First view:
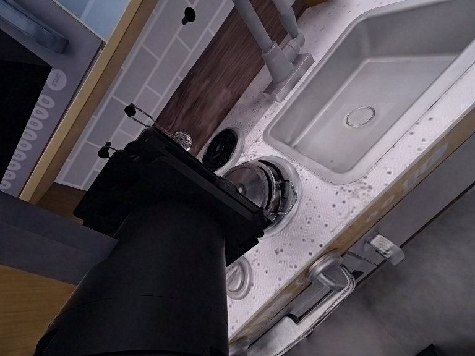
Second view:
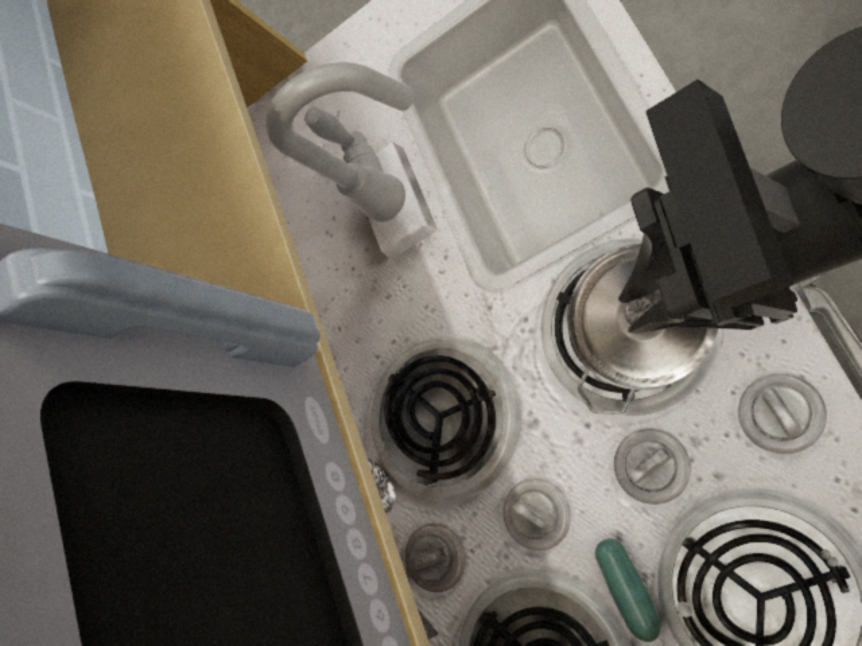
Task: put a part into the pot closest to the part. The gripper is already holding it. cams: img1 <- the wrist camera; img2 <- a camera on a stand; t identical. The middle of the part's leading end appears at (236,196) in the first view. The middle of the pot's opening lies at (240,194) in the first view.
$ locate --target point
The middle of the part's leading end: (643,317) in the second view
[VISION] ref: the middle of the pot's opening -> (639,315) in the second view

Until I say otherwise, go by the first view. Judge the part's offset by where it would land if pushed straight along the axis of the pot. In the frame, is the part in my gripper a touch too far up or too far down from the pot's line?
down

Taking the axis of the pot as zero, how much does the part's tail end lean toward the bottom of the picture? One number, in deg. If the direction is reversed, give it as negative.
0

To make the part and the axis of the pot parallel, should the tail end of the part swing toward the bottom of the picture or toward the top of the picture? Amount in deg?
0 degrees

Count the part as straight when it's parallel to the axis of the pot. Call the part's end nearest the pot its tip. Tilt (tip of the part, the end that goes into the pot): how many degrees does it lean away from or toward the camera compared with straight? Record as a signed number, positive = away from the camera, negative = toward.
3°

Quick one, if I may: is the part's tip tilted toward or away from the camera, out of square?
Away
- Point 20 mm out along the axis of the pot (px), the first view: (230,189)
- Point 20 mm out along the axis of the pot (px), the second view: (633,310)
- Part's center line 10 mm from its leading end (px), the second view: (641,314)
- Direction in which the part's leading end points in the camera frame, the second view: [0.42, 0.19, 0.89]
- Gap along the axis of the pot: 0.0064 m
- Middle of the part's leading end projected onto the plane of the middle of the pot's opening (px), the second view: (645,318)
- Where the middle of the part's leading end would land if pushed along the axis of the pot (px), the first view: (239,198)

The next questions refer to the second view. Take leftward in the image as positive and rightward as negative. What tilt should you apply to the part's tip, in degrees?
-2°

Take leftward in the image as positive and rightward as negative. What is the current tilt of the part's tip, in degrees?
2°
